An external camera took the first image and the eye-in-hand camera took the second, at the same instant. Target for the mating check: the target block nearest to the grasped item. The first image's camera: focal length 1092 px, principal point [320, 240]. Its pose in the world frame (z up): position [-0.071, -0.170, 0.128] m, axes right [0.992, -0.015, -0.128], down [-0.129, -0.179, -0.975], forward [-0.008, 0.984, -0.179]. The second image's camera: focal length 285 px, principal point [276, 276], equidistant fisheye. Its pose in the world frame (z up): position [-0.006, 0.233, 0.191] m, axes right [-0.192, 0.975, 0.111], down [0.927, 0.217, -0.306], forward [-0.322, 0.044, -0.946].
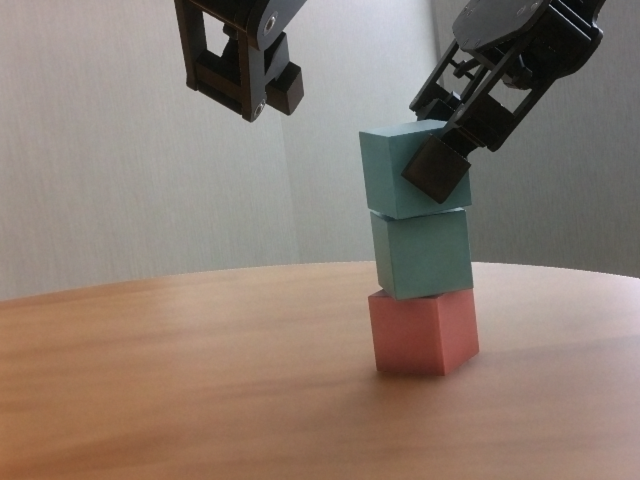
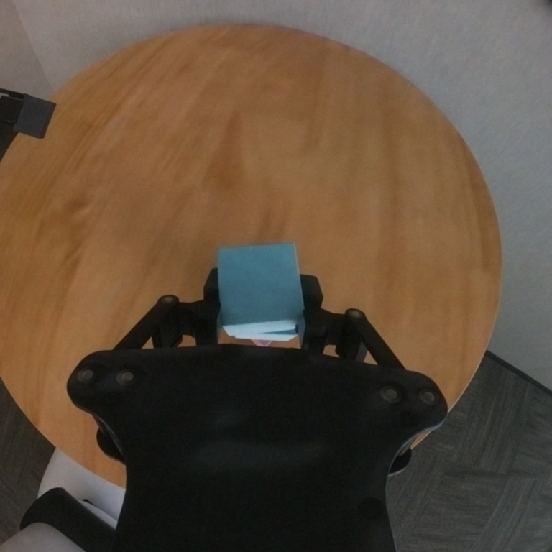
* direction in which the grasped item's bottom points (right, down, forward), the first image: [0.13, 0.97, 0.21]
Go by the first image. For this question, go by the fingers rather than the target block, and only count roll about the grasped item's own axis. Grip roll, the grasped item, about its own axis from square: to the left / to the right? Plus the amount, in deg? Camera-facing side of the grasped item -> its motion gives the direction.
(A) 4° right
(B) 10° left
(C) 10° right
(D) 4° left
C
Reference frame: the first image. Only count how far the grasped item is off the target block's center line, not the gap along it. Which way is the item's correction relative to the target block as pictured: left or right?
Left
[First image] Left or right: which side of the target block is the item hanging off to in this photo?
right
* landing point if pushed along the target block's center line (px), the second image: [257, 301]
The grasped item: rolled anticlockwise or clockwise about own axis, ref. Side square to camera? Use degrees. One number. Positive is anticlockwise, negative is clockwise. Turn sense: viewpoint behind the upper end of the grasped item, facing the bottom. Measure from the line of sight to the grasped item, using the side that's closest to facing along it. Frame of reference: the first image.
23
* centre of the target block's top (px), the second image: [267, 302]
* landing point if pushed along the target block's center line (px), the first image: [419, 211]
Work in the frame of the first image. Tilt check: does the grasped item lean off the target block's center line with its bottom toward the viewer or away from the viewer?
away
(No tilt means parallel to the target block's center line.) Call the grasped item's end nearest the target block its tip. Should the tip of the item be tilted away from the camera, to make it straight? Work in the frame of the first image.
No
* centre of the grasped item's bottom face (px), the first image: [418, 207]
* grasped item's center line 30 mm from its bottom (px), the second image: [259, 282]
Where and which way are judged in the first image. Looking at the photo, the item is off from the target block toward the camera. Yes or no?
Yes
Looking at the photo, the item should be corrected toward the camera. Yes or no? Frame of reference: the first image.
No
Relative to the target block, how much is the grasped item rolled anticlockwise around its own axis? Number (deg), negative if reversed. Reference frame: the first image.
9
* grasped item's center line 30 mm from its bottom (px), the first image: [410, 127]
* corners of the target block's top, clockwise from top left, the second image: [237, 269], [299, 274], [298, 335], [232, 332]
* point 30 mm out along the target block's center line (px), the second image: [273, 284]
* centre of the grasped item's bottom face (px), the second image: [258, 301]
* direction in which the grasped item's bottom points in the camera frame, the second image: [-0.08, 0.31, 0.95]
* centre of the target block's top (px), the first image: [416, 210]
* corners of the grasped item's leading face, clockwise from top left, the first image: [367, 208], [438, 195], [473, 205], [397, 220]
